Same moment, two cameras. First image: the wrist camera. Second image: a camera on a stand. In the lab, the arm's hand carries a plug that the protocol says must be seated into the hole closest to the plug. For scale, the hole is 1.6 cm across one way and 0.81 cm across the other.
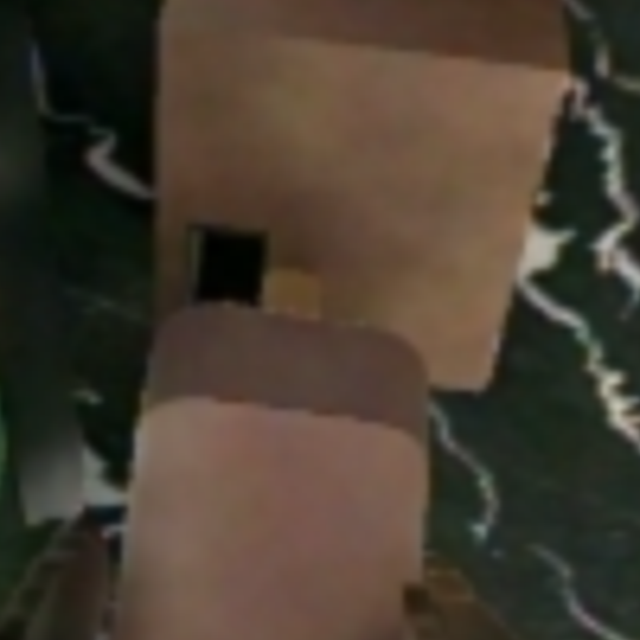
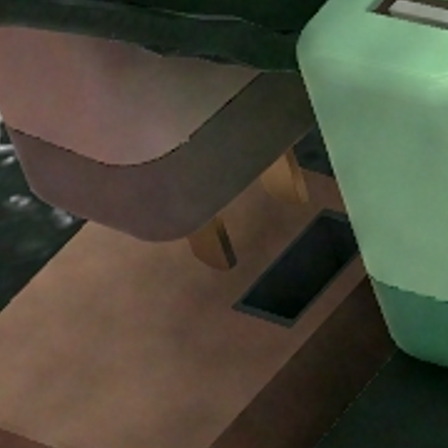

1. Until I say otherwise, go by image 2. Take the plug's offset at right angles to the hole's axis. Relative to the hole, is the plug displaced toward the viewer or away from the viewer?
Away from the viewer

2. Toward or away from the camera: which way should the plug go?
Toward the camera

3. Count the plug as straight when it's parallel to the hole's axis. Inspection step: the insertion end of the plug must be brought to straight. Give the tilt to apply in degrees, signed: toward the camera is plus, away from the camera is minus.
-1.7°

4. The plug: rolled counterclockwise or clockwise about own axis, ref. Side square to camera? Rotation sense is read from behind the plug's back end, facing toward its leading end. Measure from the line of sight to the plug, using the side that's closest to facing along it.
Counterclockwise

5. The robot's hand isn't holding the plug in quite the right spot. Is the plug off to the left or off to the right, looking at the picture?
It's off to the left.

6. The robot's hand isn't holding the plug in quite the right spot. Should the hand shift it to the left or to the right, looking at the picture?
It should shift it to the right.

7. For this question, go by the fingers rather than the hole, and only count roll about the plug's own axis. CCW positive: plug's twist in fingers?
-6.1°

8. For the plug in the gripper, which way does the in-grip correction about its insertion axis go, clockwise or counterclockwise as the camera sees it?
counterclockwise

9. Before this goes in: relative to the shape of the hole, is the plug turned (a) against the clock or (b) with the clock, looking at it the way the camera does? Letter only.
b

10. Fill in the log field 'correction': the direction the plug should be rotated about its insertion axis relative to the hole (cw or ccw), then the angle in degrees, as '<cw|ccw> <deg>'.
ccw 4.0
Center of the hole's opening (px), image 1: (224,284)
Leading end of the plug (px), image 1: (285,311)
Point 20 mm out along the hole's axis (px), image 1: (203,420)
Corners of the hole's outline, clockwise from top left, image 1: (190,230), (263,238), (255,334), (187,326)
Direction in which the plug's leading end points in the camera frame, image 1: [0.09, -0.81, 0.58]
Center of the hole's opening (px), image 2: (307,267)
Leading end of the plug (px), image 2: (254,232)
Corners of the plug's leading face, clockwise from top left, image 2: (195,261), (275,189), (312,203), (232,276)
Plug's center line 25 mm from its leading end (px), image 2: (193,67)
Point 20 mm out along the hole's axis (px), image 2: (259,139)
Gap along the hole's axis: 3 mm
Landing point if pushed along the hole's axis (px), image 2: (261,251)
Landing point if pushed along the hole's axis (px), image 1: (287,292)

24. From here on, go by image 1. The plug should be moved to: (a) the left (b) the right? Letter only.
a
